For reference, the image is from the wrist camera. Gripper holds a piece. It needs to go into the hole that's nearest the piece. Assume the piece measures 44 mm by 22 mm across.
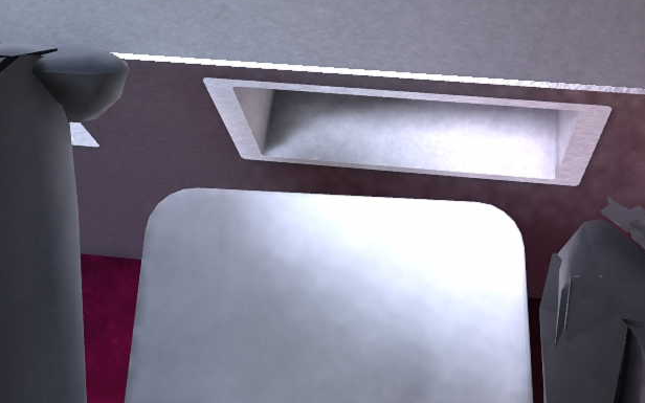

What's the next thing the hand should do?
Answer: Swing the piece's rear end 6 deg left, pivoting on its leading end. Turn it 9 deg counterclockwise, as seen from its rear end. Move the piece 8.0 mm right and 6.0 mm away from the camera. Then guide it straight in.
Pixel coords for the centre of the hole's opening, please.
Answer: (403,135)
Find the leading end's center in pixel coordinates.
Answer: (333,223)
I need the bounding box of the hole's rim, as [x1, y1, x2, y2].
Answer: [231, 86, 580, 179]
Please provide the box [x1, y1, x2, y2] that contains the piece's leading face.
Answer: [165, 184, 508, 255]
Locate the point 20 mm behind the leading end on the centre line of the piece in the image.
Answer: (328,381)
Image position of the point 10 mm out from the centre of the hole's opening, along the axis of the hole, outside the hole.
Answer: (396,201)
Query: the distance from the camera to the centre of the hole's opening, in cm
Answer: 12.4 cm
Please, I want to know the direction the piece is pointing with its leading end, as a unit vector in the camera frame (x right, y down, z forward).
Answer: [0.02, -0.92, 0.39]
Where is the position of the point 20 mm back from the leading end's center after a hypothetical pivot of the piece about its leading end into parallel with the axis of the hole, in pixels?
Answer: (312,380)
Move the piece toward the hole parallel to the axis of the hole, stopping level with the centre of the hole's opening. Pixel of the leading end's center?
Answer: (348,110)
